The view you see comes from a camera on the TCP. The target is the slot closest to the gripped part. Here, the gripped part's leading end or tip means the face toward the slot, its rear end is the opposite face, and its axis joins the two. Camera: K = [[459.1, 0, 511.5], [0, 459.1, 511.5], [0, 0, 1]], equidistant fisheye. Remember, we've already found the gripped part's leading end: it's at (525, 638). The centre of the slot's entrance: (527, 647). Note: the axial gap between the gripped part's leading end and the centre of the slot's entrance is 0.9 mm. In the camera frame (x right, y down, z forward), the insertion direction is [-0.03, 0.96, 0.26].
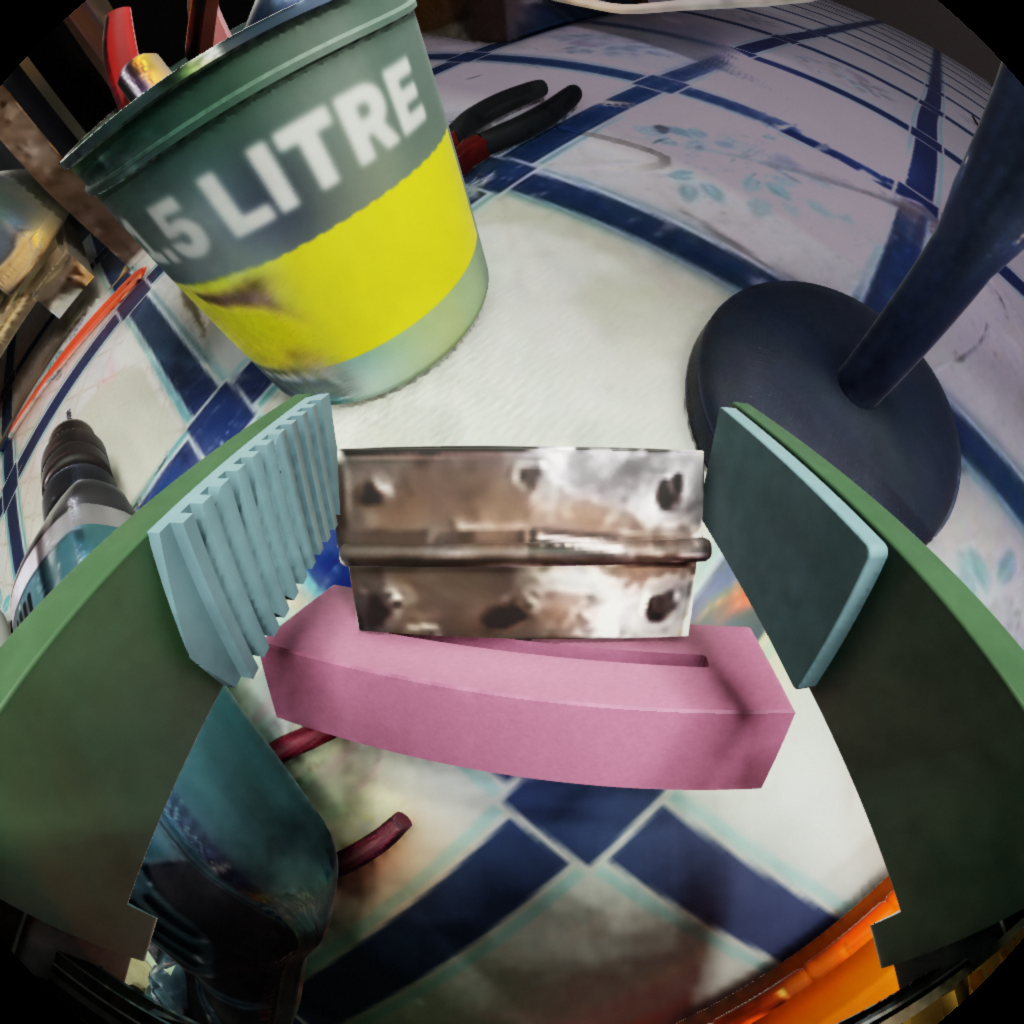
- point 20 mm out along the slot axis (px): (531, 555)

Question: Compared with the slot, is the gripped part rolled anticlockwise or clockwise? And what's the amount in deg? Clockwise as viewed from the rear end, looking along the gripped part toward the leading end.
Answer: 10 degrees anticlockwise

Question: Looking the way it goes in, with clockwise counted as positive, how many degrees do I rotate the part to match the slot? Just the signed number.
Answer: +10
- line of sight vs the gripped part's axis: 60 degrees
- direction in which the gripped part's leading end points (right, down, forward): [-0.03, 0.97, 0.25]
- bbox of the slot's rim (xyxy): [364, 620, 708, 666]
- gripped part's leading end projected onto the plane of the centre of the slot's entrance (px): (525, 642)
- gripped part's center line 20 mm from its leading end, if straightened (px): (529, 548)

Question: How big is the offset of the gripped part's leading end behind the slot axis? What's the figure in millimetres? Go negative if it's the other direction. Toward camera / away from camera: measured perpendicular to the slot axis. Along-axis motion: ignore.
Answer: 1.8
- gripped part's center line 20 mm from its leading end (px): (529, 547)
